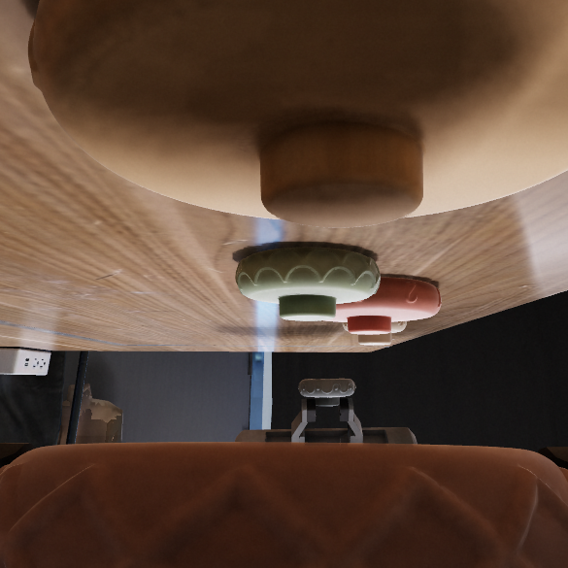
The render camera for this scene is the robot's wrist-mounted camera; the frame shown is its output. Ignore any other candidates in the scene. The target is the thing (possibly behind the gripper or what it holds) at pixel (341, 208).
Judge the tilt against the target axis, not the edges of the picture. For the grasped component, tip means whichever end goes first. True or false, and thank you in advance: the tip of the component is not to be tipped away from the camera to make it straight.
True
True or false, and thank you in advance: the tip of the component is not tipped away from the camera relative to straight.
False
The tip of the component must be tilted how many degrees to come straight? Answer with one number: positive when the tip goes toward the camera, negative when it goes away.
+8°
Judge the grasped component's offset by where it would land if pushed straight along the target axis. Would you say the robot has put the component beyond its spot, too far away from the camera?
Yes
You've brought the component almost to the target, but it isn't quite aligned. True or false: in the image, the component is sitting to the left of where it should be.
True
